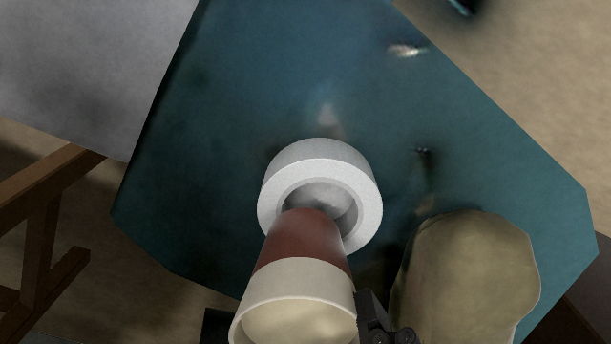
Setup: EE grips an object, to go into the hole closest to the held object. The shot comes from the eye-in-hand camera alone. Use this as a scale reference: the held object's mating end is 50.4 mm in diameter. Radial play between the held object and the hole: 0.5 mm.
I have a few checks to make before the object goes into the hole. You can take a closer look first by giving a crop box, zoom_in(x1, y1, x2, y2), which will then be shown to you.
zoom_in(190, 114, 420, 344)
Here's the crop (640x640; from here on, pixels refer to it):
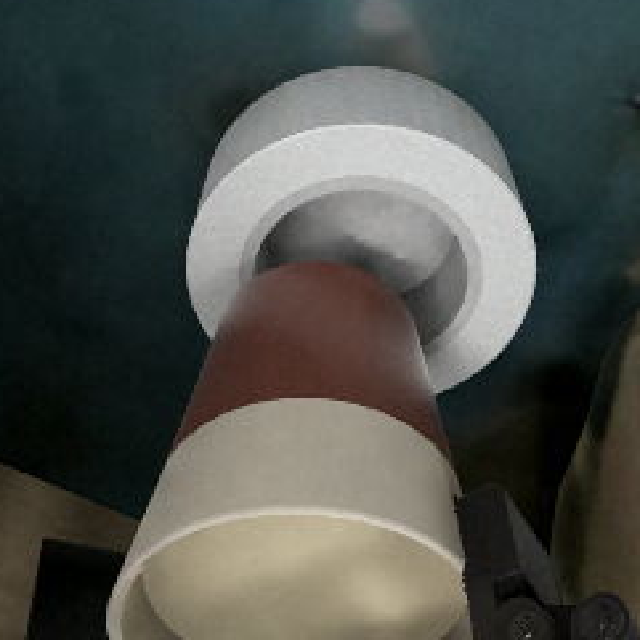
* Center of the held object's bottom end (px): (317, 334)
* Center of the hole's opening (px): (360, 281)
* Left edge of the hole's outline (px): (252, 280)
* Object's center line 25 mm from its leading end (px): (313, 412)
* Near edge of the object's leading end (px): (317, 256)
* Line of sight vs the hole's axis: 37°
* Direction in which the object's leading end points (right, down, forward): [0.03, -0.47, 0.88]
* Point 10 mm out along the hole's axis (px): (360, 308)
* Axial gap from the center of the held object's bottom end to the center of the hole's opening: 9.6 mm
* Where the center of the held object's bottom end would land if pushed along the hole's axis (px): (318, 308)

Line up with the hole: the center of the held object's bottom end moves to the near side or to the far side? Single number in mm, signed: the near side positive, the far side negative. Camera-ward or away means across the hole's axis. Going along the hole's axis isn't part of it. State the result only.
8.2

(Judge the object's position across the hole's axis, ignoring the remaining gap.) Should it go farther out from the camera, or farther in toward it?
Farther in toward the camera, 8.2 mm.

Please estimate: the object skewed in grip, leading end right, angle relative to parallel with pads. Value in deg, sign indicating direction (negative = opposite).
1

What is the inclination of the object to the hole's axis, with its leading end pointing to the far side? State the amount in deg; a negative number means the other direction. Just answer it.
1
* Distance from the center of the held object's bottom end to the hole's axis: 13.0 mm
